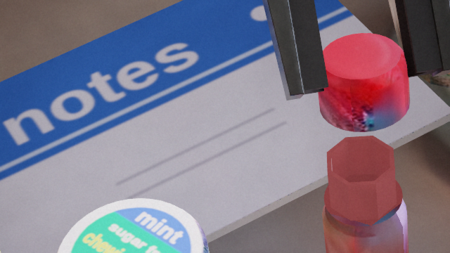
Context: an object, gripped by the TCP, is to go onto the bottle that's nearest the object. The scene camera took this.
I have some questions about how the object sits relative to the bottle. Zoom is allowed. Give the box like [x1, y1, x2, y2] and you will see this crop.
[210, 0, 450, 240]
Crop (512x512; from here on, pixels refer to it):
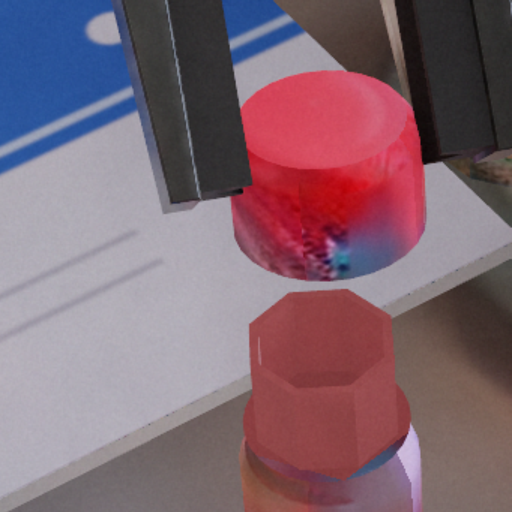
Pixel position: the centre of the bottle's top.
[320, 341]
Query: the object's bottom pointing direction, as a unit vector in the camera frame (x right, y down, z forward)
[0.12, 0.78, 0.61]
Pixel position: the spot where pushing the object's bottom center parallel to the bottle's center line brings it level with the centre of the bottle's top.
[336, 320]
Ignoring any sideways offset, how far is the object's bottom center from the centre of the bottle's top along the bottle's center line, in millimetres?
21.0 mm
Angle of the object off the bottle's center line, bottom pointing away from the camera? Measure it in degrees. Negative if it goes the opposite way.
-7
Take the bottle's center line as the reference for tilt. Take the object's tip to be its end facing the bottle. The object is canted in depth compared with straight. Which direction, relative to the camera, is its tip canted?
Toward the camera
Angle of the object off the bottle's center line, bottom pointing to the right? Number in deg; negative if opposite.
1
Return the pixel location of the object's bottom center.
[329, 223]
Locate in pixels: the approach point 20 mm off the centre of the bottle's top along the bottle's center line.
[314, 249]
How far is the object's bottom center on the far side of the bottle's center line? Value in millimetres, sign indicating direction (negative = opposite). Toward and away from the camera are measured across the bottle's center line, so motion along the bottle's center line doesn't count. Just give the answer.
4.3
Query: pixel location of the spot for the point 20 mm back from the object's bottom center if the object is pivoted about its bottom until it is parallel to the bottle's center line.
[323, 125]
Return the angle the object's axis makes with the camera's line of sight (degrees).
53°
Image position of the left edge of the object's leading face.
[233, 231]
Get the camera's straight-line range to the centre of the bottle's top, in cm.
46.6 cm
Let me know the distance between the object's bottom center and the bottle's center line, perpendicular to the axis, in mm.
5.0 mm
